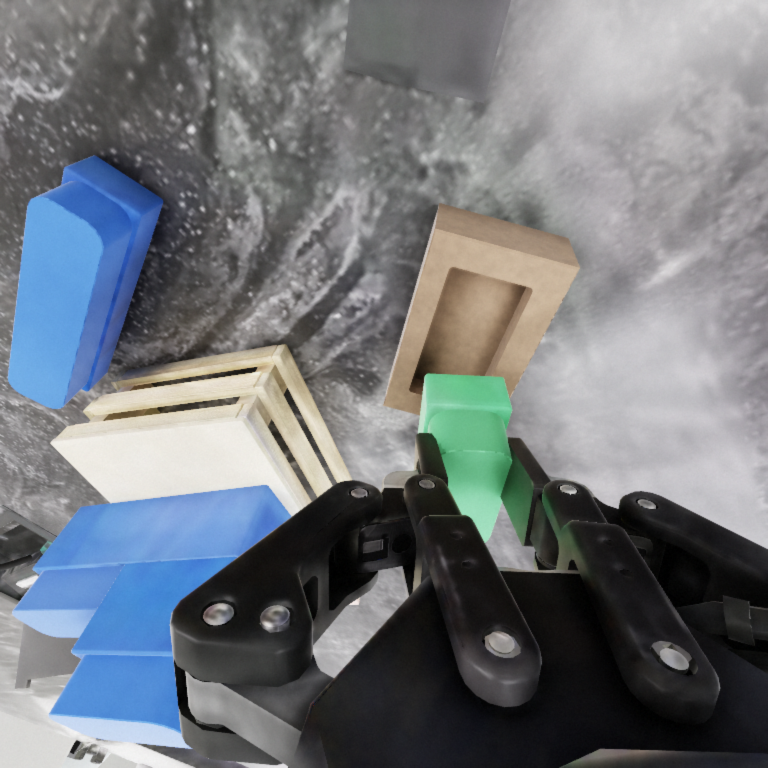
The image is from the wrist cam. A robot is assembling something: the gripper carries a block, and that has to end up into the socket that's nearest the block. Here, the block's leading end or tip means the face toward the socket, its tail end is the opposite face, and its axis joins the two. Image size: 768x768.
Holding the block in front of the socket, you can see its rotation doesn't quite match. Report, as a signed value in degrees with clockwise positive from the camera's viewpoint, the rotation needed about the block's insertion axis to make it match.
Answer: +10.0 degrees

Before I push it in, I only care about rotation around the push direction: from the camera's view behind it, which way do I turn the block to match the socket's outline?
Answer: Clockwise

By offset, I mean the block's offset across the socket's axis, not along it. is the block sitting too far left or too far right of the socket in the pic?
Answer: too far left

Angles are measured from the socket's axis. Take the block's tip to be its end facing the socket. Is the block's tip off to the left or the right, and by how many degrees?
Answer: The left, 7.0°

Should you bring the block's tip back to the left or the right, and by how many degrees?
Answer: The right, 7.0°

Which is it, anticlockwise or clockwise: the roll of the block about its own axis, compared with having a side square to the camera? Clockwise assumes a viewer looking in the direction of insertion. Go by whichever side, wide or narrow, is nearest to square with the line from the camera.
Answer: Clockwise

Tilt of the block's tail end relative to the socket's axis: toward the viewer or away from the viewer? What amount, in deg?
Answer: Away, 1.3°

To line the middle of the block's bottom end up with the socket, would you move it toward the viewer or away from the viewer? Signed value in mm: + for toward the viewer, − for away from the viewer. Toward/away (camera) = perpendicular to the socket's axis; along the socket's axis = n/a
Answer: 34.5

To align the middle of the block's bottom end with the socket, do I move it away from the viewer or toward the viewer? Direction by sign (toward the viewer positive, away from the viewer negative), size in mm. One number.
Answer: 34.5

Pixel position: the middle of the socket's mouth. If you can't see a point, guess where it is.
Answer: (464, 345)

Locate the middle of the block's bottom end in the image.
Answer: (454, 430)

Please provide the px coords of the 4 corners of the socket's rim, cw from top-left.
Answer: (450, 265), (534, 288), (476, 409), (408, 391)

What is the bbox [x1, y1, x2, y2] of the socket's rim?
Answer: [408, 265, 534, 409]

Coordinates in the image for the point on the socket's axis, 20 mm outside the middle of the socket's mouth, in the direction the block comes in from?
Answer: (463, 375)

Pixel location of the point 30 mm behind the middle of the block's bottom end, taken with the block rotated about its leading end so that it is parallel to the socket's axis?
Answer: (451, 485)

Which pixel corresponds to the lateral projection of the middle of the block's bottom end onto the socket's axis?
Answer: (463, 368)

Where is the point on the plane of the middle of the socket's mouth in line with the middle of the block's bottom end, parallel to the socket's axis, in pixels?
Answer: (455, 407)
